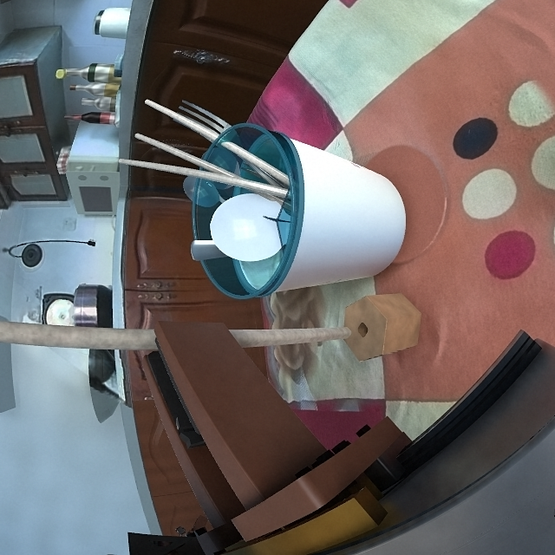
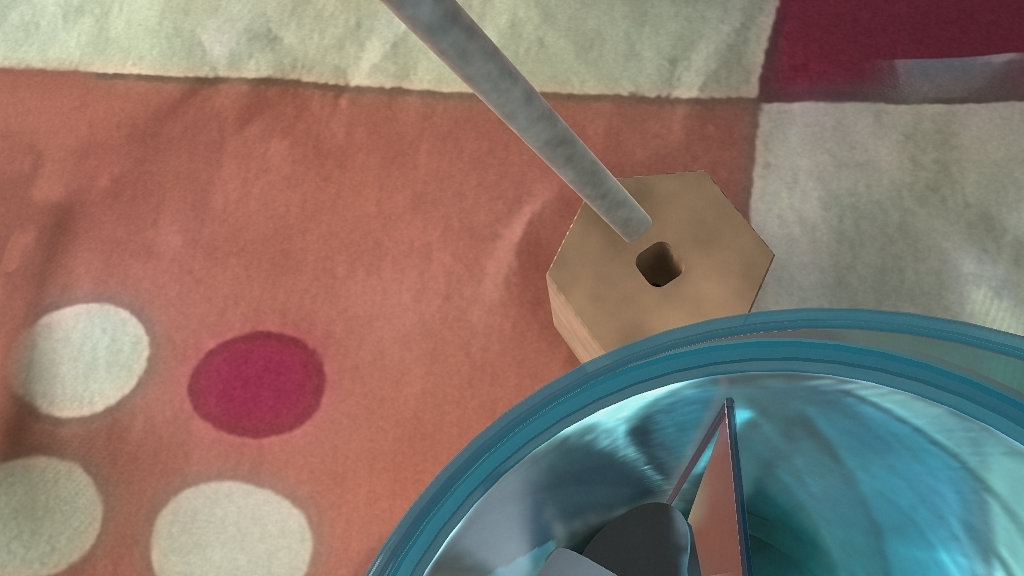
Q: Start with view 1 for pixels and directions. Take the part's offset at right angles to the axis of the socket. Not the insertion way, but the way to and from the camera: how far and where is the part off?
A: 6.4 mm too close to the camera
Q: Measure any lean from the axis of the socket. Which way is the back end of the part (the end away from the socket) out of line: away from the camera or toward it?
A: Toward it
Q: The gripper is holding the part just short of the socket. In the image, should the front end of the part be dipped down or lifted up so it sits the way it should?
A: up
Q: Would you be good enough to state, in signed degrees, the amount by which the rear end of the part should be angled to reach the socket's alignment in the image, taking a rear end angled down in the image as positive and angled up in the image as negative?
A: +2°
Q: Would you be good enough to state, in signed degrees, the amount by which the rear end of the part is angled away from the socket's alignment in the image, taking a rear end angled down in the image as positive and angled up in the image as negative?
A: -2°
